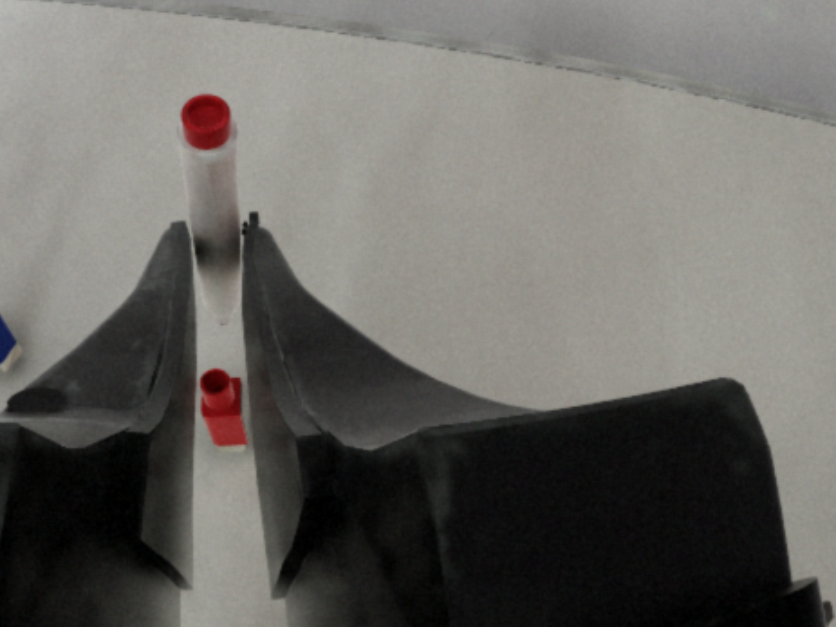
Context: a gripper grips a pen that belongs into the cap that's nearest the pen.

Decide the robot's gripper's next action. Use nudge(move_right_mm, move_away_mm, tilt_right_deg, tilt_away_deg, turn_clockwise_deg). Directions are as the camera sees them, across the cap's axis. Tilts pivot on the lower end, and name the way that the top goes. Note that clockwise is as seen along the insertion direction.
nudge(-6.6, 0.0, -3, 13, 0)
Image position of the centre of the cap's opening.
(214, 381)
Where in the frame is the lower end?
(223, 320)
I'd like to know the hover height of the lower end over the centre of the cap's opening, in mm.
30.0
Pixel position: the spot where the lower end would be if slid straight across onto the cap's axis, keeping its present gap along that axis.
(198, 327)
